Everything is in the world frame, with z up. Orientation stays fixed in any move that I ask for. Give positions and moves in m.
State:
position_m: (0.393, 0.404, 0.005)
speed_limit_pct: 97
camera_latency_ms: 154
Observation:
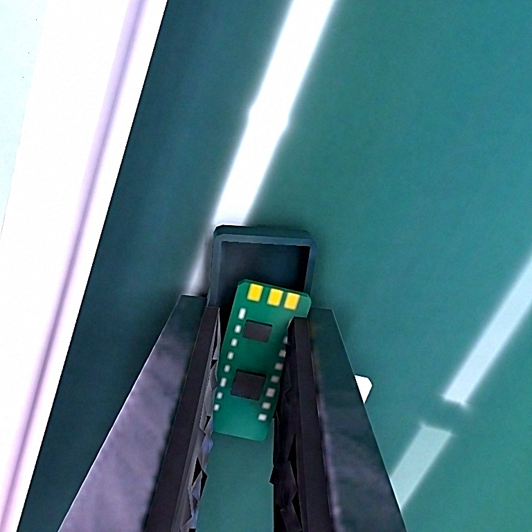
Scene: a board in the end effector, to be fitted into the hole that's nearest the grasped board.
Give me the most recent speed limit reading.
97%
